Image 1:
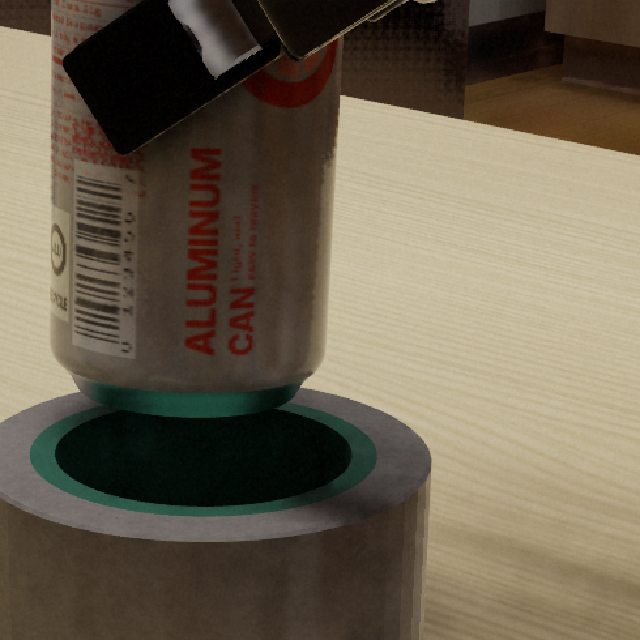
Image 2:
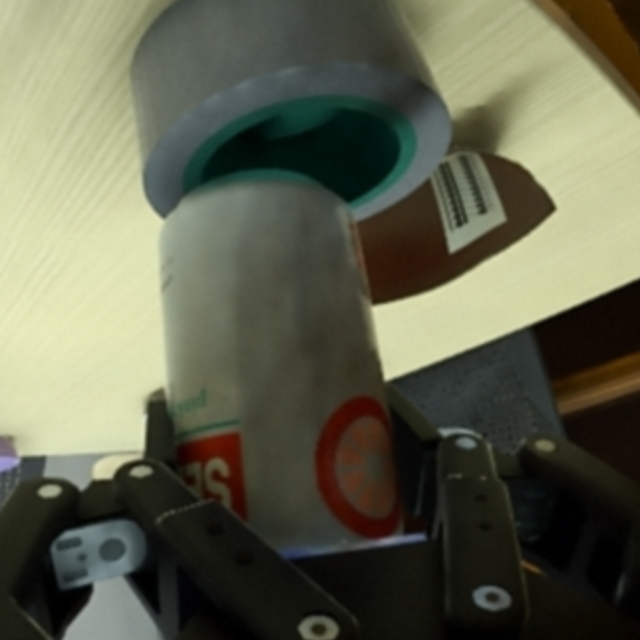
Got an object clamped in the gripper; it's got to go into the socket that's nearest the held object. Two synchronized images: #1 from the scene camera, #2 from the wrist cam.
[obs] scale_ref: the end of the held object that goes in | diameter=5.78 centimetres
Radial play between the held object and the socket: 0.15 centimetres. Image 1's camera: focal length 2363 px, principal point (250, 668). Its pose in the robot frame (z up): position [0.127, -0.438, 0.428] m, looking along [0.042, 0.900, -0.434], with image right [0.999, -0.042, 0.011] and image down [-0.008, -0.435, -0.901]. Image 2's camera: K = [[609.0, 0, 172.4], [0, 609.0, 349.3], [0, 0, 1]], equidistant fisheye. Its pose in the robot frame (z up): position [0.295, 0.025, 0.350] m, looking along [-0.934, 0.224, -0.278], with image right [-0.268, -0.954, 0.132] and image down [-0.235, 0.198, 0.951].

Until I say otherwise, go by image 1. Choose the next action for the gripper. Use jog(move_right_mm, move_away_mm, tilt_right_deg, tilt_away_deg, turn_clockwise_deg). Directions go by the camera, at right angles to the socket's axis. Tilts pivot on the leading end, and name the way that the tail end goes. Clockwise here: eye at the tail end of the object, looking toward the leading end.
jog(3.6, -16.9, -2, -4, 0)
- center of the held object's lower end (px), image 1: (186, 388)
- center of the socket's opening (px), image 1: (203, 451)
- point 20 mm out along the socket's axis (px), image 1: (203, 357)
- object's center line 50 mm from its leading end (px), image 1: (194, 147)
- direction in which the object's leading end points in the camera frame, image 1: [-0.04, 0.93, 0.38]
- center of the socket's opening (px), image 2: (302, 171)
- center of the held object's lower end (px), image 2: (252, 211)
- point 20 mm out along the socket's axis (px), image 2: (317, 231)
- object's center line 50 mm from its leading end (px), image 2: (273, 376)
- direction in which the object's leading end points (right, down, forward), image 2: [-0.06, -0.95, 0.30]
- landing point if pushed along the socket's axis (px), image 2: (248, 189)
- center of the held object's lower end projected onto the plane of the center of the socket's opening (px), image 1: (186, 423)
